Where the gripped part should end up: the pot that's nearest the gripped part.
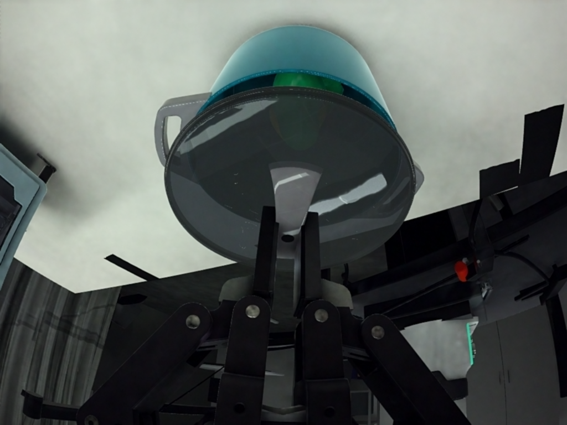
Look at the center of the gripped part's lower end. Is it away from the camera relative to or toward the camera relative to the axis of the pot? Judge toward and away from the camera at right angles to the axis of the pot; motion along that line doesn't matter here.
Toward
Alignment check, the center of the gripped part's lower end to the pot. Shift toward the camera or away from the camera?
Away
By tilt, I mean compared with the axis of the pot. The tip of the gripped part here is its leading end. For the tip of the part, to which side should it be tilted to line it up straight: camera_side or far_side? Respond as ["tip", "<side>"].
["tip", "camera_side"]
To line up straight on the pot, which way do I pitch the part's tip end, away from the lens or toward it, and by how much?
Toward the lens, 4°
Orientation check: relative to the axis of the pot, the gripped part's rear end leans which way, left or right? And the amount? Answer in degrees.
Right, 1 deg
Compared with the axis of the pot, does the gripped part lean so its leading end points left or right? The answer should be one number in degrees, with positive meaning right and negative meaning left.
-1
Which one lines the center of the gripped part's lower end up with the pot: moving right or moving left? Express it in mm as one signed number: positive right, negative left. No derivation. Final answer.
0.5
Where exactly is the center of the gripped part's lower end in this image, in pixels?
(289, 202)
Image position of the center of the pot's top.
(292, 169)
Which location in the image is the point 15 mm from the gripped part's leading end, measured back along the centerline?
(288, 229)
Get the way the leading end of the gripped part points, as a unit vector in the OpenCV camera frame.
[0.04, -0.76, 0.64]
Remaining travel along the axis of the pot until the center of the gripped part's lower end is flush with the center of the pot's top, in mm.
25.5 mm
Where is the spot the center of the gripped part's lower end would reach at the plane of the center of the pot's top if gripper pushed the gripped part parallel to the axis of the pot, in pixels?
(291, 163)
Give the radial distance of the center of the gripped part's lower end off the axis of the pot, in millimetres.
4.7 mm
